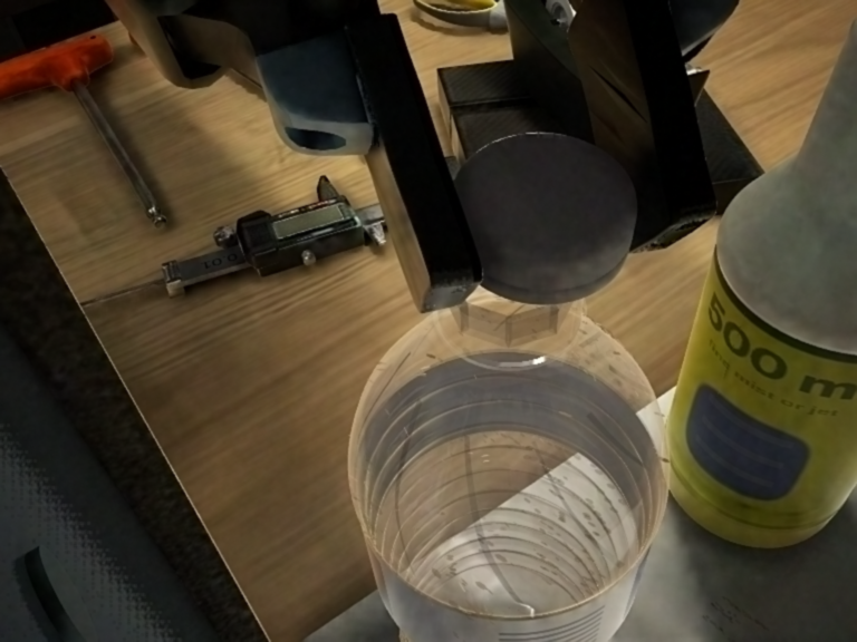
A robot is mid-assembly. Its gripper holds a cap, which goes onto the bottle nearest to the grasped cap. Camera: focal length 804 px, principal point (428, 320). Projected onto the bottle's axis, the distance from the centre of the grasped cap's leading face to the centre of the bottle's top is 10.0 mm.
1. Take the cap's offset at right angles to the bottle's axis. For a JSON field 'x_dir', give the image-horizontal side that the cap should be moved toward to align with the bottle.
left

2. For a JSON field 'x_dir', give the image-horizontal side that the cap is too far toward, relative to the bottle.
right

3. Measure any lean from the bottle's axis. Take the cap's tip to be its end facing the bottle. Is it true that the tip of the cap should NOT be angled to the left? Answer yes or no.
yes

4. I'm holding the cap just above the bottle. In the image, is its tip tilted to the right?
No

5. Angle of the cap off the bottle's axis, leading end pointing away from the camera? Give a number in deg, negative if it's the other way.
6

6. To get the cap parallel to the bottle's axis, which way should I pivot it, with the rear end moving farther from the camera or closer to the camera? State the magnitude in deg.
Farther, 6 degrees

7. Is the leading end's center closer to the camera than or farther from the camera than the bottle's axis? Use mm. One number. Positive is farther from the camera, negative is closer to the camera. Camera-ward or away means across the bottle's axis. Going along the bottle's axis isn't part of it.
-2.0

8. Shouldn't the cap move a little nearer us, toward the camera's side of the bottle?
No

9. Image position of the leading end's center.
(538, 235)

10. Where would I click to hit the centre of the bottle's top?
(509, 273)

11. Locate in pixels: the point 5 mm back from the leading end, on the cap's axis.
(541, 212)

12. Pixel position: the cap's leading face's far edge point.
(540, 173)

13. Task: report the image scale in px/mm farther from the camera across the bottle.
4.4

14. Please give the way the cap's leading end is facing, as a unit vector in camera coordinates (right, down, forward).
[0.03, 0.58, 0.81]

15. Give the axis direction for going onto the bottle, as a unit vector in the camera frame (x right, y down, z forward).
[0.06, 0.67, 0.74]

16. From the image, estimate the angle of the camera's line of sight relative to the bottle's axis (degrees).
45 degrees

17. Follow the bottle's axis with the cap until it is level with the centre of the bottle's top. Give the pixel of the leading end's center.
(535, 282)

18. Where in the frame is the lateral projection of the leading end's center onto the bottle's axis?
(510, 226)

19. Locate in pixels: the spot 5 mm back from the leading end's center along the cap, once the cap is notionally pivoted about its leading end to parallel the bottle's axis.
(539, 209)
